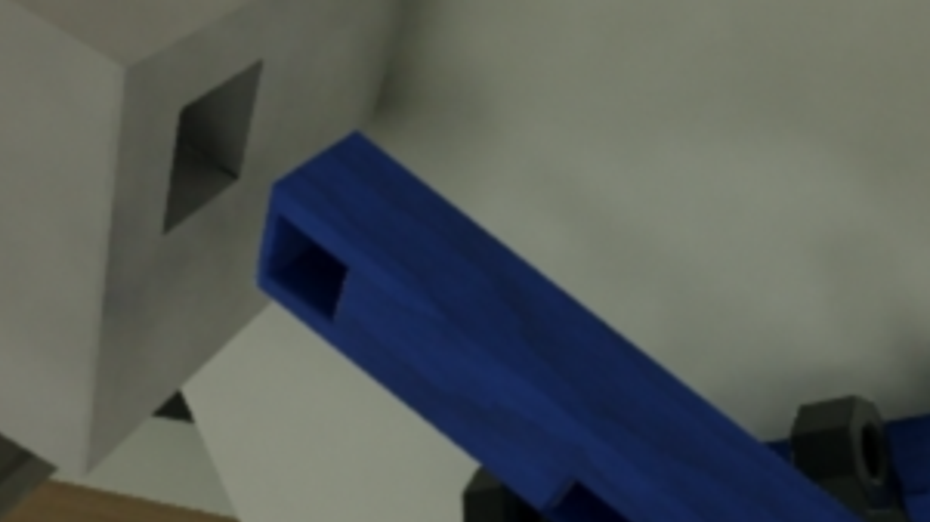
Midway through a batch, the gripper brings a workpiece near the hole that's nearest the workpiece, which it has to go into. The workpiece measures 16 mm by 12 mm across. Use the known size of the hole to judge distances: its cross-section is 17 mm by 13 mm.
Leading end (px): x=303, y=206
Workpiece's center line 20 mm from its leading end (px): x=454, y=325
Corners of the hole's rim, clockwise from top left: x=180, y=109, x=264, y=57, x=239, y=178, x=161, y=237
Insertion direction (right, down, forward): [-0.86, -0.51, 0.00]
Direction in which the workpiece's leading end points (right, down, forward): [-0.79, -0.61, 0.08]
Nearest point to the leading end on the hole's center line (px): x=305, y=202
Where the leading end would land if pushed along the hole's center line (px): x=209, y=151
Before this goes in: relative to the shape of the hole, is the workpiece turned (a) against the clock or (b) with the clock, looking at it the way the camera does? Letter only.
a
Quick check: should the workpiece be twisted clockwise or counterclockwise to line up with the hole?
clockwise
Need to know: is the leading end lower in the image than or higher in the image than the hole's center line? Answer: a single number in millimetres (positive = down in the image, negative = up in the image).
+0.5
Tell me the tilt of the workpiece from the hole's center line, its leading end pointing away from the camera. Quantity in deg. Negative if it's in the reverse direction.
+4
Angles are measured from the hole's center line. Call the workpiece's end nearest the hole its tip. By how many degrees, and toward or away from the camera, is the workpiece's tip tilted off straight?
4 degrees, away from the camera.
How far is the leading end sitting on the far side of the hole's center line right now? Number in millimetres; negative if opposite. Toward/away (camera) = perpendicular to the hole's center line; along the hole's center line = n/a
-0.1
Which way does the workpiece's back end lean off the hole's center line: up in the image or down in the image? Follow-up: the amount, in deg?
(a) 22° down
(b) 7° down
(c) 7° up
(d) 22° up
b
